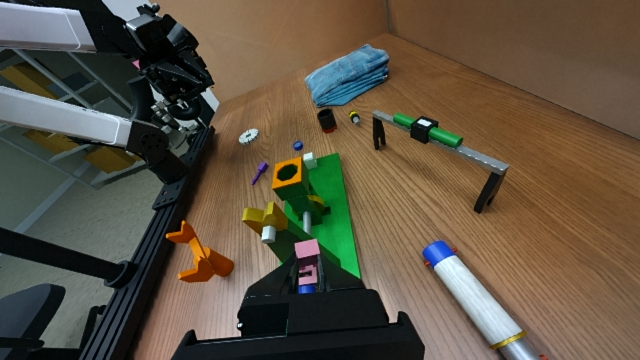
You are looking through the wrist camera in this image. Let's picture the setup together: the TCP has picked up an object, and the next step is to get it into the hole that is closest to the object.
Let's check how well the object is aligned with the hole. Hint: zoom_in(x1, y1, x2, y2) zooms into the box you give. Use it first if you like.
zoom_in(270, 210, 370, 310)
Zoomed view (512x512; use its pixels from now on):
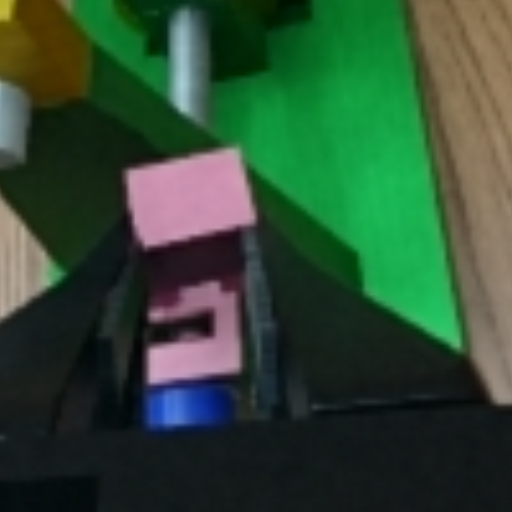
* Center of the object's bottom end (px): [200, 292]
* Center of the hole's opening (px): [167, 330]
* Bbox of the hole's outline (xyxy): [122, 309, 213, 351]
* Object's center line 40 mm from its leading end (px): [191, 208]
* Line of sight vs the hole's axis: 28°
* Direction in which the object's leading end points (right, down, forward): [0.00, 0.69, 0.73]
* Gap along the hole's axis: 16 mm
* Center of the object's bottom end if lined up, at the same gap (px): [139, 307]
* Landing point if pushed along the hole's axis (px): [226, 316]
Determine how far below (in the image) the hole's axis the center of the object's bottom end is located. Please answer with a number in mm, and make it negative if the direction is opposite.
-2
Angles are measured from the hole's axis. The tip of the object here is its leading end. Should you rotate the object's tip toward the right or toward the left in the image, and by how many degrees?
Toward the right, 18°
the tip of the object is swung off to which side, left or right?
left
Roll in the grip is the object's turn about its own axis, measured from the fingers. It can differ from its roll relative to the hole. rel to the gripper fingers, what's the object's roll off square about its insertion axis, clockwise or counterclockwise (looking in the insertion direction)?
counterclockwise
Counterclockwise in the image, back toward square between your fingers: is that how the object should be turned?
No
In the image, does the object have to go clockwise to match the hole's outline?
Yes.
